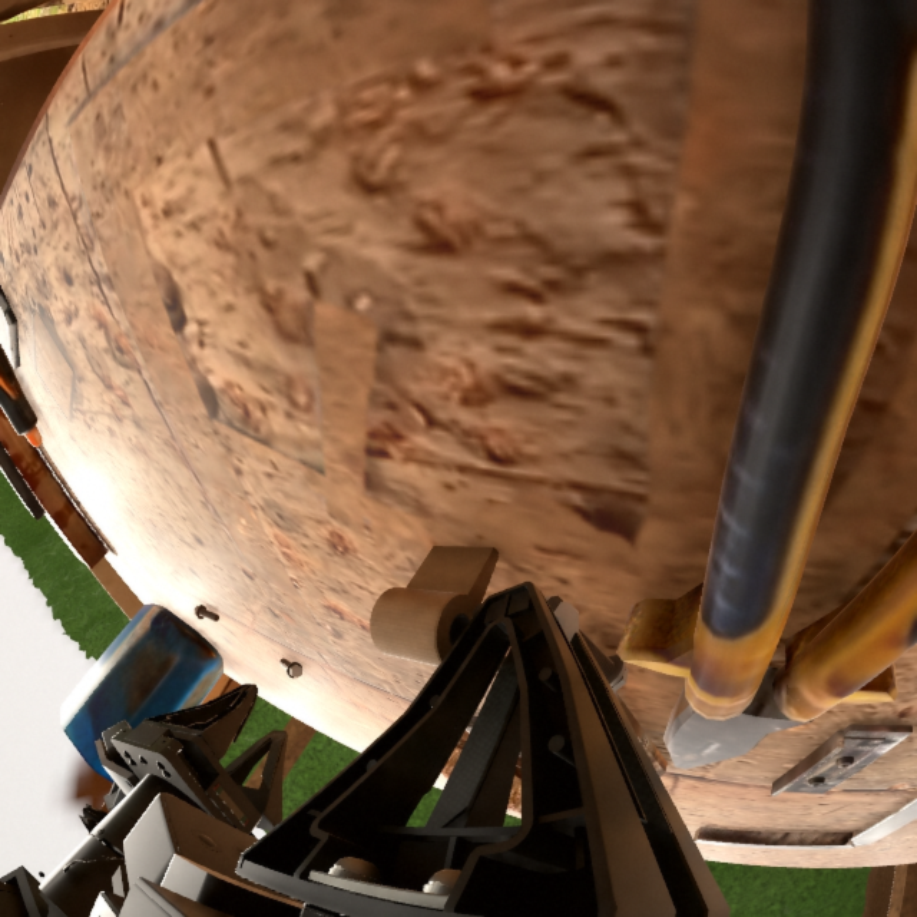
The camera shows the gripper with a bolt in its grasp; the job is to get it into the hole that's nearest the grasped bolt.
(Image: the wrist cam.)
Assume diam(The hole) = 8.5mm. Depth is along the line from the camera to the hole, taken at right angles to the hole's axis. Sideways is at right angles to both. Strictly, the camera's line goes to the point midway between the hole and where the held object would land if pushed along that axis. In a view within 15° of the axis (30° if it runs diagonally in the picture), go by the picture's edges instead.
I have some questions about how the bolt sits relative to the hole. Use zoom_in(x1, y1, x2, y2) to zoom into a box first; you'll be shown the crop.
zoom_in(430, 540, 600, 710)
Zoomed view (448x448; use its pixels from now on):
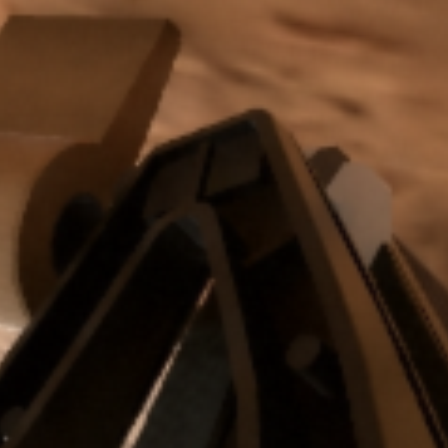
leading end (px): (128, 199)
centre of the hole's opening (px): (80, 241)
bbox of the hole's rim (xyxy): [53, 197, 105, 284]
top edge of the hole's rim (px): (86, 196)
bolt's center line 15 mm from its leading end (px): (259, 213)
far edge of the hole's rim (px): (105, 243)
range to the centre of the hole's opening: 11.6 cm
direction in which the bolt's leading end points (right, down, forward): [-0.76, 0.11, 0.64]
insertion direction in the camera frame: [-0.81, 0.10, 0.58]
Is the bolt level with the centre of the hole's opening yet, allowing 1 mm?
yes
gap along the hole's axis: 0.3 mm
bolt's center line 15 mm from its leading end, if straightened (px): (266, 212)
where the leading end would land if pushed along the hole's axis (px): (126, 198)
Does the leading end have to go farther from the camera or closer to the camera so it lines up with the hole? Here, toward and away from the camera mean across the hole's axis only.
closer
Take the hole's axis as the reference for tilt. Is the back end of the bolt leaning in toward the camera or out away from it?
toward
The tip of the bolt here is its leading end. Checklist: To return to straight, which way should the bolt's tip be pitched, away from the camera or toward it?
The tip should be pitched 5° toward the camera.
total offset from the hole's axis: 8.2 mm
